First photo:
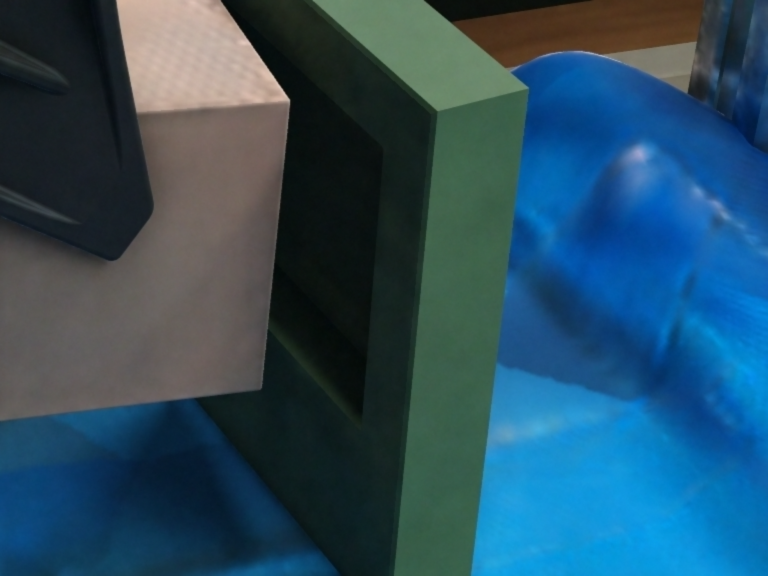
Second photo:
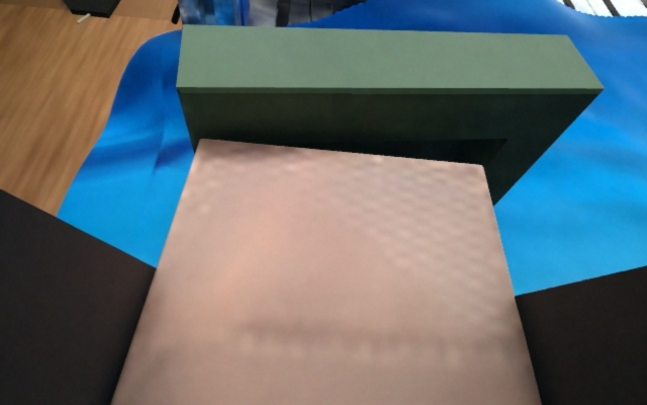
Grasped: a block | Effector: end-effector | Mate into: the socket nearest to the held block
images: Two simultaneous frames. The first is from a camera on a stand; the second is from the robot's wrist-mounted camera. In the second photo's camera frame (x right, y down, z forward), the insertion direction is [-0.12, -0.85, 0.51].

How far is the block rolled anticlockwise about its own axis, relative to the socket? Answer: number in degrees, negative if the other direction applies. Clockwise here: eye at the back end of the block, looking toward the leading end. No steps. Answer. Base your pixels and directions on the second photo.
1

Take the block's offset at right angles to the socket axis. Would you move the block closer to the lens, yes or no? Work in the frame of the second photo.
No

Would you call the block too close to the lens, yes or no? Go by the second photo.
Yes

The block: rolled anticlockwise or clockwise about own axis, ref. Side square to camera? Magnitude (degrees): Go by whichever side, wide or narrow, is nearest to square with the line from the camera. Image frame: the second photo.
4 deg clockwise

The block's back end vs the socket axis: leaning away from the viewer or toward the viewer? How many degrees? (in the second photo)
6 deg toward

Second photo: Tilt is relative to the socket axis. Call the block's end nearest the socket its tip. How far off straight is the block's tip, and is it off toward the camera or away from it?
6°, away from the camera

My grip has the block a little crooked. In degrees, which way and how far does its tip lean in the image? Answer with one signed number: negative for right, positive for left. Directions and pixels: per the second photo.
-9°

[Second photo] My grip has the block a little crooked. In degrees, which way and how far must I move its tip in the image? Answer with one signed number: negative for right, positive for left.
9°

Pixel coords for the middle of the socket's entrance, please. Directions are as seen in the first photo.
[290, 212]

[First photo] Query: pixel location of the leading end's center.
[226, 170]

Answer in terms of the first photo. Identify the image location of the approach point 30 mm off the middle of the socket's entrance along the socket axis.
[144, 251]

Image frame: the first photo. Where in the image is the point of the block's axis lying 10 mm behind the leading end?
[174, 175]

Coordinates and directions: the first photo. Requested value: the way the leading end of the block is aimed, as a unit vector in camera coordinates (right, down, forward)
[0.93, -0.10, 0.36]

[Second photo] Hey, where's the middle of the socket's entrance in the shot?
[361, 210]

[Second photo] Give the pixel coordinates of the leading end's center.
[329, 227]

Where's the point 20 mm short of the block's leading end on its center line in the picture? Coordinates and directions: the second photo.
[325, 300]

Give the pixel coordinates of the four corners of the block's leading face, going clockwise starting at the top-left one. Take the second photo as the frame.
[198, 135], [484, 163], [407, 282], [232, 267]

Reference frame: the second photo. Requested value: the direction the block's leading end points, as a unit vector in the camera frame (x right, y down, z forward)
[0.06, -0.81, 0.58]

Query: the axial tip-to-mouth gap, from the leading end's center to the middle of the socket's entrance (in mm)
8

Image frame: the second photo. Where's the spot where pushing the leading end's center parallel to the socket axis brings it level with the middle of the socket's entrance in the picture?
[325, 203]

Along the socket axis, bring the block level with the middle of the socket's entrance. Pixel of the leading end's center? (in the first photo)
[262, 161]
